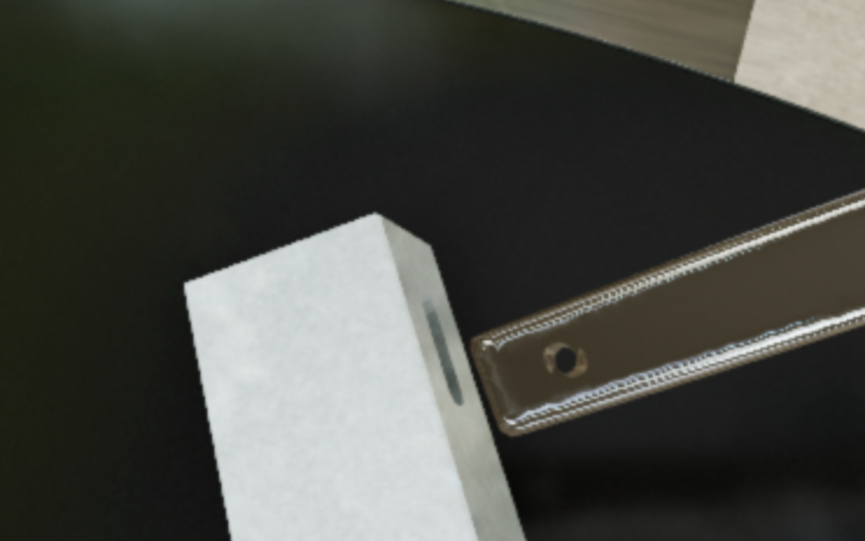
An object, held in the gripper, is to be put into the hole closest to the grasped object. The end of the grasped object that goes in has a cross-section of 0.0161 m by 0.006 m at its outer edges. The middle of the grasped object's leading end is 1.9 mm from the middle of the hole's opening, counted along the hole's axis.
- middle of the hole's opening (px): [441, 348]
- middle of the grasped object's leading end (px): [485, 388]
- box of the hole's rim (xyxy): [421, 293, 462, 406]
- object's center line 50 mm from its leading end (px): [818, 268]
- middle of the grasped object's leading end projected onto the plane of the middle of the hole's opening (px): [474, 391]
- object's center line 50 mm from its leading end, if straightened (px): [828, 291]

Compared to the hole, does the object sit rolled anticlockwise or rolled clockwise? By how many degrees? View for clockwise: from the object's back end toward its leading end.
clockwise, 1°

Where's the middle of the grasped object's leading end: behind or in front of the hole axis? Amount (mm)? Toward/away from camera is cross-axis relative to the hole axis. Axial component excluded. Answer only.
behind, 11.2 mm

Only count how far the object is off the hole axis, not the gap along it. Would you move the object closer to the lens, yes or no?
Yes

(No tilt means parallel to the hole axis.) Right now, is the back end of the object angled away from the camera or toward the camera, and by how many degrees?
Toward the camera, 7 degrees
